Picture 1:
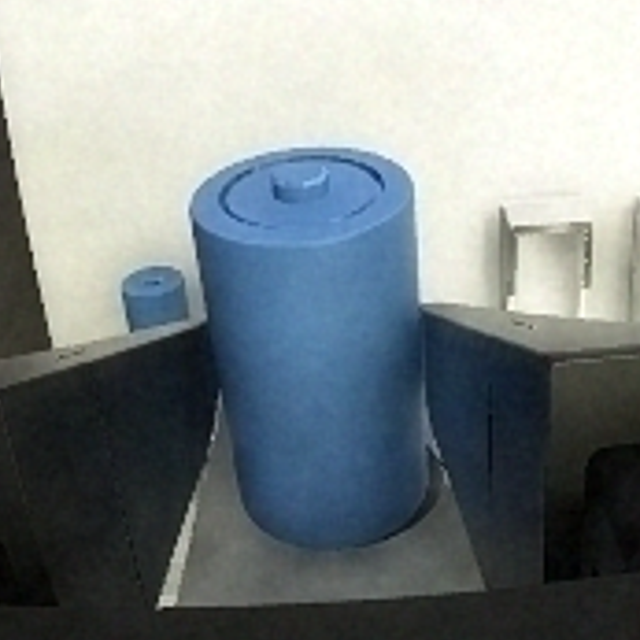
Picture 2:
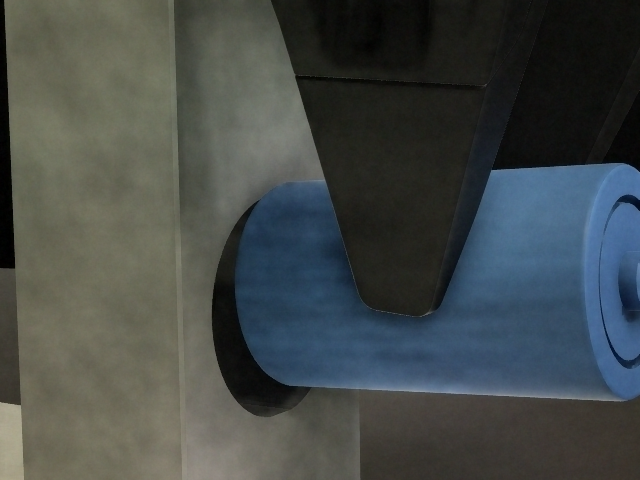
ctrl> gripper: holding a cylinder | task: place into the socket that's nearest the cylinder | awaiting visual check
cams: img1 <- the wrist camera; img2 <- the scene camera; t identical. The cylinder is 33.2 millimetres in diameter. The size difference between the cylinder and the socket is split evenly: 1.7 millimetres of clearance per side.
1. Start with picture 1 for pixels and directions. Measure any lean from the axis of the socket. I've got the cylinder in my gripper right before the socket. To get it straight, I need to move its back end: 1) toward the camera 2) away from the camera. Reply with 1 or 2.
2
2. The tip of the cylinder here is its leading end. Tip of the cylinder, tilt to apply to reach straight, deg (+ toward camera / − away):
4°
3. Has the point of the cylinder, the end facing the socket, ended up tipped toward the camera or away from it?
Away from it
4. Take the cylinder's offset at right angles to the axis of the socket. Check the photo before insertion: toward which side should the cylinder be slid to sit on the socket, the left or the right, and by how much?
The right, 1.7 mm
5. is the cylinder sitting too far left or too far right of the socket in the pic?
too far left
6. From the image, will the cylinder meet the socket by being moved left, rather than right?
No
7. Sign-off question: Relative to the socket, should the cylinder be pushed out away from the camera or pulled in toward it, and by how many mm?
Out away from the camera, 3.4 mm
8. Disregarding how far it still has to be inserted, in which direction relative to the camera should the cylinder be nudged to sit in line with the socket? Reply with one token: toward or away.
away
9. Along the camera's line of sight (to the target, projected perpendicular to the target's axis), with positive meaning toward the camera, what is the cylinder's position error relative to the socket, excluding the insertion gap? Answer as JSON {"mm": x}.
{"mm": 3.4}
